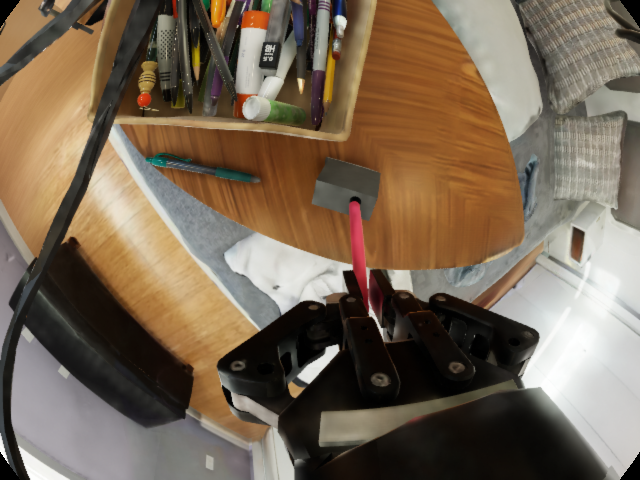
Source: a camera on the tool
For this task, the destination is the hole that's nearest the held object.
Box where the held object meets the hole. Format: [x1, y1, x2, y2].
[290, 160, 390, 260]
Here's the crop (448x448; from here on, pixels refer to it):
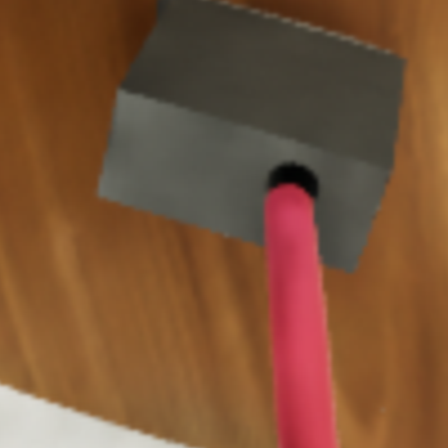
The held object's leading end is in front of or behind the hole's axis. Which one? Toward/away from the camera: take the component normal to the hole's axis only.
In front
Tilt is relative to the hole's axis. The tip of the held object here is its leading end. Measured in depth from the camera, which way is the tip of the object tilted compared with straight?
Toward the camera
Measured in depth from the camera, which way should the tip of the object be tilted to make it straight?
Away from the camera
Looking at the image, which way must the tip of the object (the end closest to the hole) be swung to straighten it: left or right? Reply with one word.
right
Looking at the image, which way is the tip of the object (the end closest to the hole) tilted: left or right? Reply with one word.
left
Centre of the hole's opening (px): [292, 186]
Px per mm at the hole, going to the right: 5.1
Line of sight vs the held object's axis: 43.6°
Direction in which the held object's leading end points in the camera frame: [0.03, -0.78, 0.63]
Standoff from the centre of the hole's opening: 9 mm
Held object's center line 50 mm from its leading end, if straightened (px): [241, 361]
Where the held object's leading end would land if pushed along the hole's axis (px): [293, 172]
